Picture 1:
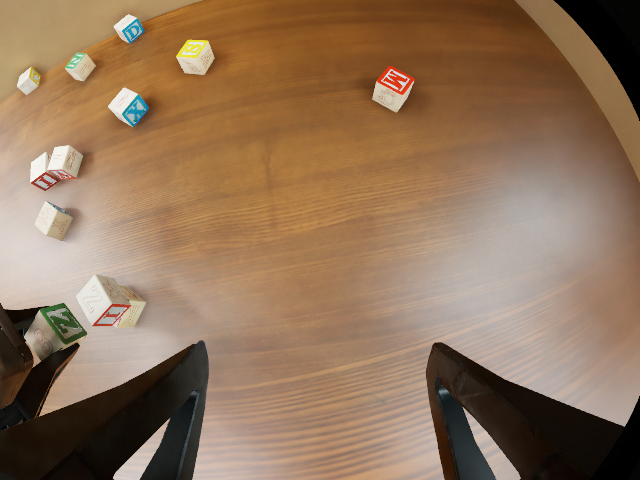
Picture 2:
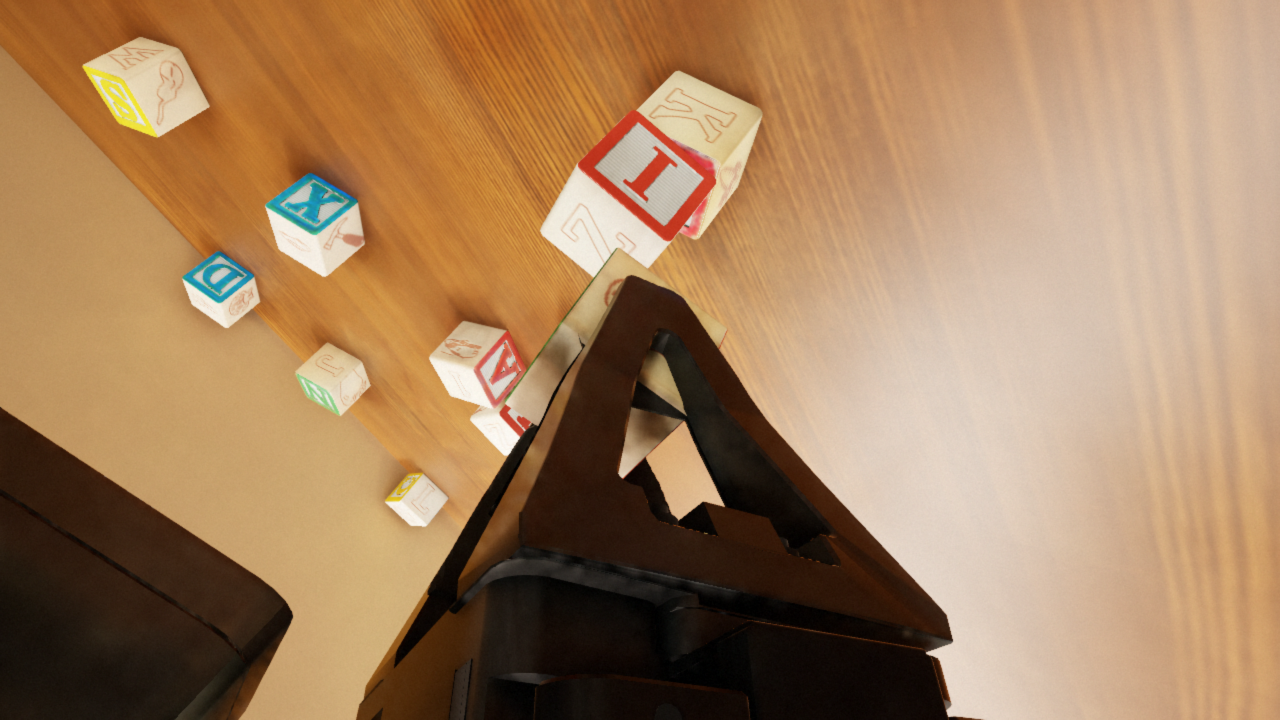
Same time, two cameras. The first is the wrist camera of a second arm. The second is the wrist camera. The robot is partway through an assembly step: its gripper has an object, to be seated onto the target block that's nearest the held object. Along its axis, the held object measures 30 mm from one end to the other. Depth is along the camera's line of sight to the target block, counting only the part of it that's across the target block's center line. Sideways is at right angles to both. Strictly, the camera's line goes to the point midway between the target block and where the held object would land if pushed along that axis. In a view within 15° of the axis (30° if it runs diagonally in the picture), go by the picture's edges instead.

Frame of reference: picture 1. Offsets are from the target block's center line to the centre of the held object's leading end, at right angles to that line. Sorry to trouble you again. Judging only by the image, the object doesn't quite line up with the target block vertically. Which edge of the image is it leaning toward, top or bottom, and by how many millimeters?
Bottom, 24.0 mm
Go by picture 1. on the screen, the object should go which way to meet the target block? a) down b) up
b
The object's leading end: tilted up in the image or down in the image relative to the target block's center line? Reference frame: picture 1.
up
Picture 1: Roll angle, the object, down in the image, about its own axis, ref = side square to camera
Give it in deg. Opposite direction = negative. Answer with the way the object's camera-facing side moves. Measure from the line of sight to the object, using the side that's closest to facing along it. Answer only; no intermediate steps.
-22.4
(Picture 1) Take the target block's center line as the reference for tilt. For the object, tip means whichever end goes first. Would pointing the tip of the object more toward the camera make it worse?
No
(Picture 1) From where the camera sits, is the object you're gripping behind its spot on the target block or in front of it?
Behind
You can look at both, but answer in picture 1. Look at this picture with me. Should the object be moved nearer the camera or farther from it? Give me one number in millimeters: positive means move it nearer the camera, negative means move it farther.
+8.4 mm
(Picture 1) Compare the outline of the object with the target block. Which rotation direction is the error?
Counterclockwise
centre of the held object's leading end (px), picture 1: (67, 330)
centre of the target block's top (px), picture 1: (92, 300)
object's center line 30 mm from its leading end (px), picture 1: (42, 340)
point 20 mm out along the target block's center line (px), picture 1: (76, 298)
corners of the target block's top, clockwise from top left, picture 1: (94, 273), (112, 303), (91, 326), (74, 296)
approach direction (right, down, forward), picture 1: [0.00, 0.22, 0.98]
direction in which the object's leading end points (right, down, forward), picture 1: [-0.13, 0.01, 0.99]
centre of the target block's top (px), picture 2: (599, 237)
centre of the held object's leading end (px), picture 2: (641, 325)
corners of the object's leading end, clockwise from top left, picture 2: (619, 243), (730, 325), (660, 397), (560, 325)
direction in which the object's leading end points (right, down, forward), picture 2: [0.33, -0.59, 0.74]
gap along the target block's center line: 23.4 mm
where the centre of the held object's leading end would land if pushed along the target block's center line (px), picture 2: (686, 264)
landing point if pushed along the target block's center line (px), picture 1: (86, 329)
